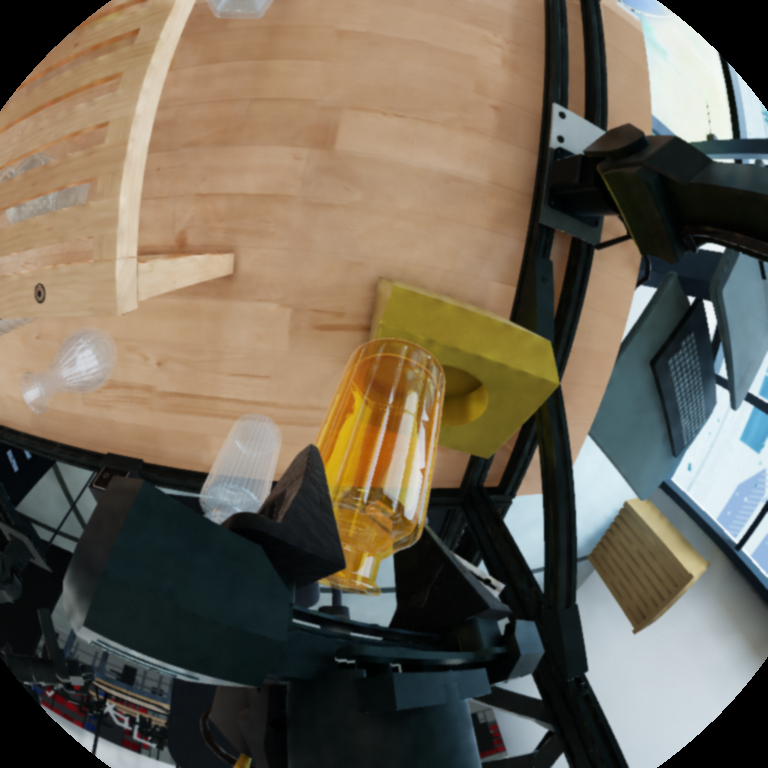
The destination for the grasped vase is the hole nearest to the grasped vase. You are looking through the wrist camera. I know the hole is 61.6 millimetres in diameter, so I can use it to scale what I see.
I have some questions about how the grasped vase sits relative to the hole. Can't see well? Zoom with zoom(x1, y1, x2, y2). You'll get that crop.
zoom(250, 260, 650, 660)
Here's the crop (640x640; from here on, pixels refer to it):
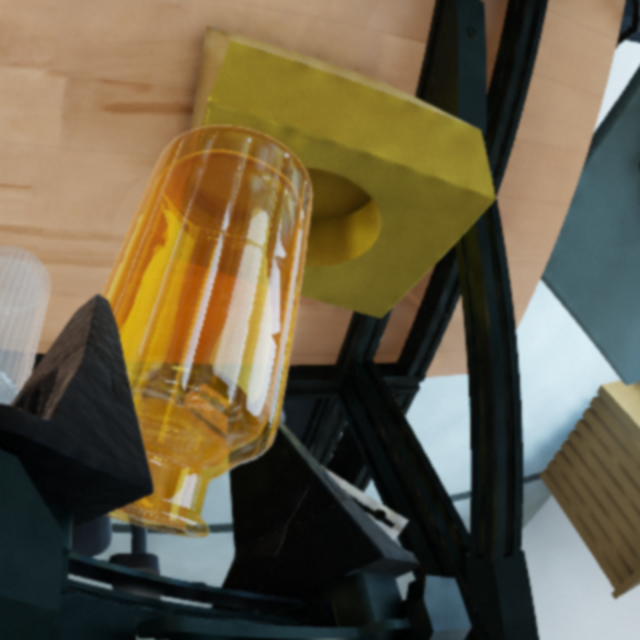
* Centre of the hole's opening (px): (305, 222)
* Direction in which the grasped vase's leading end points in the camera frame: [0.22, -0.73, 0.65]
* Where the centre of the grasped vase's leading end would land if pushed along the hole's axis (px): (235, 180)
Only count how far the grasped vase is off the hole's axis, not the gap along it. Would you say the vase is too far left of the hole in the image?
Yes
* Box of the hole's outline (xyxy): [230, 167, 381, 266]
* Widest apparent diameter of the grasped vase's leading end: 152 px
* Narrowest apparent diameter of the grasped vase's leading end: 104 px
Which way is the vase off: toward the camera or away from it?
Toward the camera, 16 mm.
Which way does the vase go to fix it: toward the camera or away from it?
Away from the camera, 16 mm.
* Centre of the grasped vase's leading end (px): (234, 182)
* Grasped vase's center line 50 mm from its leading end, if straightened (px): (204, 292)
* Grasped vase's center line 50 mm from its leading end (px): (204, 292)
